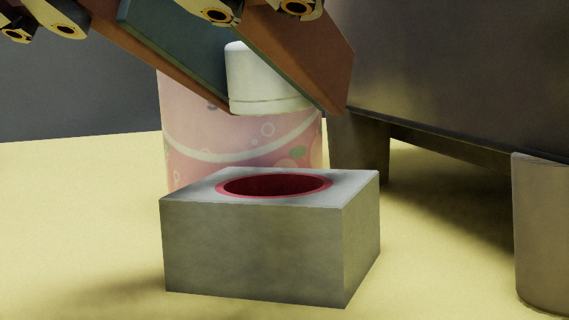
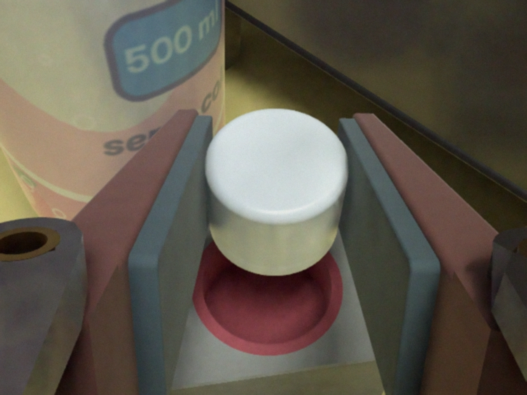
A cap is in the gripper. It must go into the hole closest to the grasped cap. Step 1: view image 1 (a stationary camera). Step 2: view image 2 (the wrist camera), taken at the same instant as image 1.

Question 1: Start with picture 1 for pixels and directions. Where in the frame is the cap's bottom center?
(274, 107)
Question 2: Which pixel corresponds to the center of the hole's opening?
(273, 184)
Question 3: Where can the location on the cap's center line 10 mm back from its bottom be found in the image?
(270, 73)
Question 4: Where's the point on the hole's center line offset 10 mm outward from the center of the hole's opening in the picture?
(272, 151)
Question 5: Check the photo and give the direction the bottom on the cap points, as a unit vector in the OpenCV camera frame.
[0.10, 0.97, 0.23]
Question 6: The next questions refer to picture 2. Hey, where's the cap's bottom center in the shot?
(273, 218)
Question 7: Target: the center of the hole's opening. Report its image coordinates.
(267, 282)
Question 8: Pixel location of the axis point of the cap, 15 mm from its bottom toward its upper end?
(275, 174)
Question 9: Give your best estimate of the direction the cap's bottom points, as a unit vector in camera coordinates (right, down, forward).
[-0.01, 0.57, 0.82]
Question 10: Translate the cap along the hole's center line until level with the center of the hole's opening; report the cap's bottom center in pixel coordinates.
(268, 276)
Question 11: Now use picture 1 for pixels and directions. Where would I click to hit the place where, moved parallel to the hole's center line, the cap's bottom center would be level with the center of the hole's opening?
(277, 183)
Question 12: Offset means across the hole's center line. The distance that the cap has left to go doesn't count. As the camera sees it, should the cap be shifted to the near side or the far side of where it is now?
the near side
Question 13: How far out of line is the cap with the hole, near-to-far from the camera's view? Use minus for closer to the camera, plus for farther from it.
+1.3 mm
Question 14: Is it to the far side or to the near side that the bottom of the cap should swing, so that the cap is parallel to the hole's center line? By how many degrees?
3 degrees to the near side
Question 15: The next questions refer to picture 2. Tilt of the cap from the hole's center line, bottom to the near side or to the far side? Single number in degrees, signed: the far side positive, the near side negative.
+4
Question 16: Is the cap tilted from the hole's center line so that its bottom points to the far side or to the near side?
Far side
